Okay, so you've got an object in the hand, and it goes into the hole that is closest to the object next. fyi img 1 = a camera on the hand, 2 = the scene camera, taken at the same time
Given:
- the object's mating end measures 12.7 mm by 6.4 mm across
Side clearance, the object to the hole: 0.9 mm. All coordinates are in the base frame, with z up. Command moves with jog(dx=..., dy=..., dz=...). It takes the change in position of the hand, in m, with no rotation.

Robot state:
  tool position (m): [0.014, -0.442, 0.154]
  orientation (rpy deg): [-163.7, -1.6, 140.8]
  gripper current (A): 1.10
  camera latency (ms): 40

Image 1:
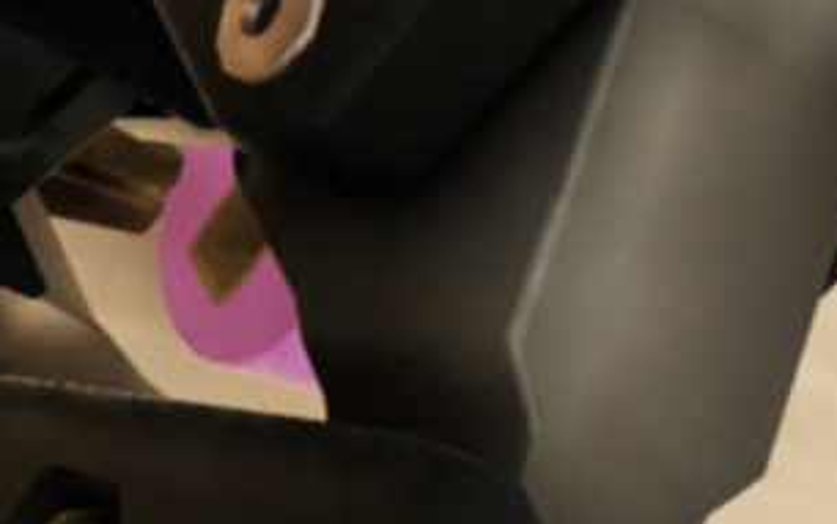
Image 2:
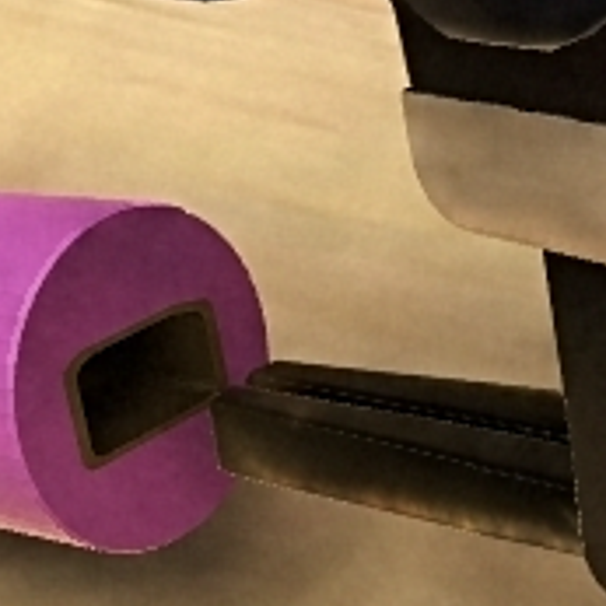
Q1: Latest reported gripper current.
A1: 1.10 A
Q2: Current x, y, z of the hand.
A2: [0.014, -0.442, 0.154]
